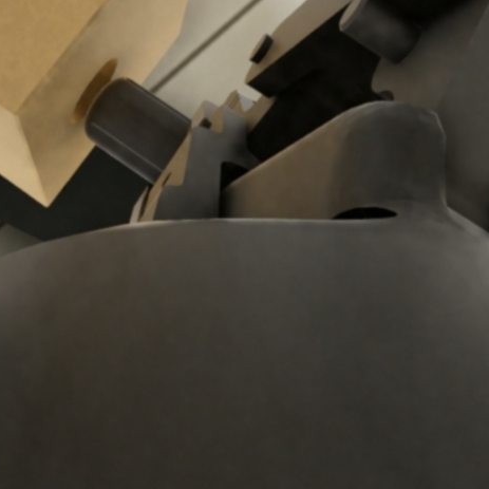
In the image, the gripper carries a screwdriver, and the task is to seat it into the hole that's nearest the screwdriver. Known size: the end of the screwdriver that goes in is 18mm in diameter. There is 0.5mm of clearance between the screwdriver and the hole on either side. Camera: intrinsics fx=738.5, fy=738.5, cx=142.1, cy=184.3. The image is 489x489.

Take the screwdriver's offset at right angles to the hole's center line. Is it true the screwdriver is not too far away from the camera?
No

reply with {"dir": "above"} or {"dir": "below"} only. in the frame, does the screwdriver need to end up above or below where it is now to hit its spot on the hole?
{"dir": "above"}

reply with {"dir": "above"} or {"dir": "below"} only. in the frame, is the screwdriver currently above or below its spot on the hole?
{"dir": "below"}

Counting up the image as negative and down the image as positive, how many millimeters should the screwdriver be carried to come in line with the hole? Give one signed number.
-1.6 mm
